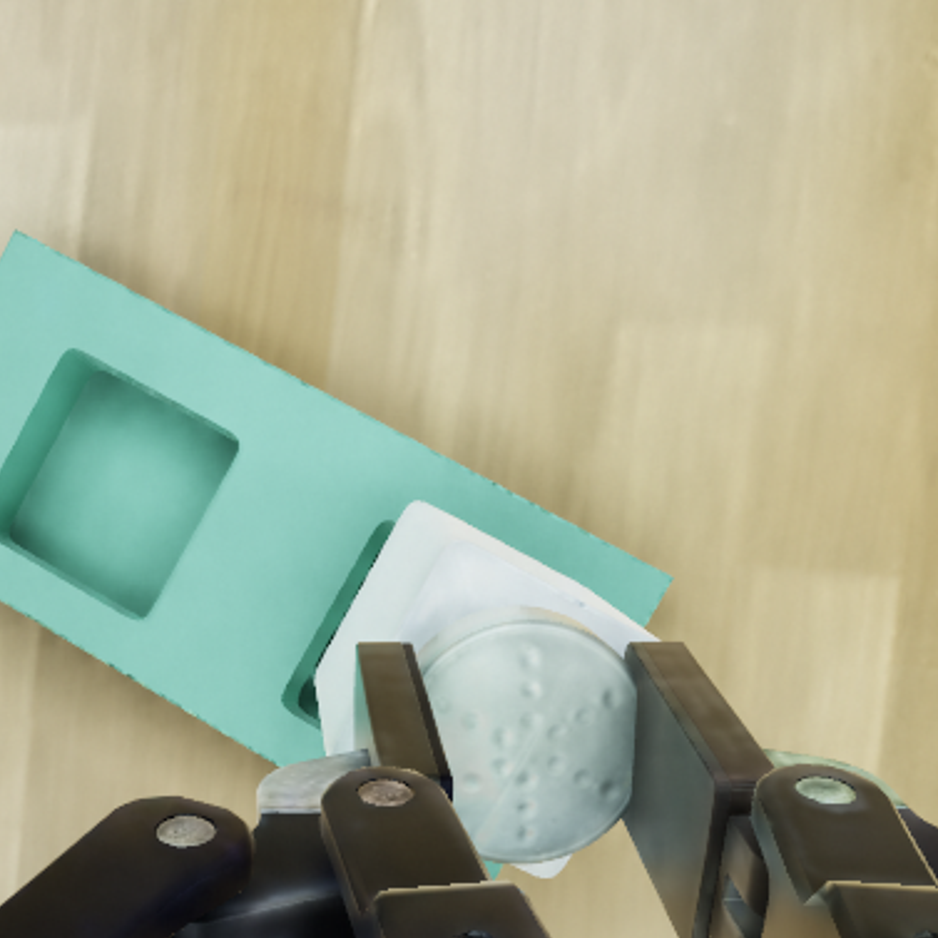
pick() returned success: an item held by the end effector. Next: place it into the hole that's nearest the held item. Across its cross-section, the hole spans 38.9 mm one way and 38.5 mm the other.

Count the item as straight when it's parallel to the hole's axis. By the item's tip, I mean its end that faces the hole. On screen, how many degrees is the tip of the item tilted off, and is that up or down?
15°, up
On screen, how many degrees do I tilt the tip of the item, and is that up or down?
15°, down
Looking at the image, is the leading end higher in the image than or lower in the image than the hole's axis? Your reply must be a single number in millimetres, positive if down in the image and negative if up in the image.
-3.7
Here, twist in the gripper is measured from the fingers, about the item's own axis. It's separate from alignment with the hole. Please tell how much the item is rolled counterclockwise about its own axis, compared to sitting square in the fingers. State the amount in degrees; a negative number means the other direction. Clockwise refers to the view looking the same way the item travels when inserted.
-28
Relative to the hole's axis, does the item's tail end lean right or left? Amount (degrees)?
Right, 11°
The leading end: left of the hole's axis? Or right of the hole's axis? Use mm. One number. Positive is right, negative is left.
5.7
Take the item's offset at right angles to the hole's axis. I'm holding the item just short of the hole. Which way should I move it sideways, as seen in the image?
Left.
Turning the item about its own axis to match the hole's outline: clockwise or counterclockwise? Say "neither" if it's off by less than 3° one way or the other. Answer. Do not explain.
neither
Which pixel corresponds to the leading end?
(453, 638)
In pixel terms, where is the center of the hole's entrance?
(424, 664)
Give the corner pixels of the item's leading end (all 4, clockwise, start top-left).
(411, 493), (601, 595), (493, 776), (308, 681)
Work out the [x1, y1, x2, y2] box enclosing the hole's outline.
[275, 514, 580, 816]
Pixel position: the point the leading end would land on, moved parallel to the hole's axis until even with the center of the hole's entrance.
(457, 642)
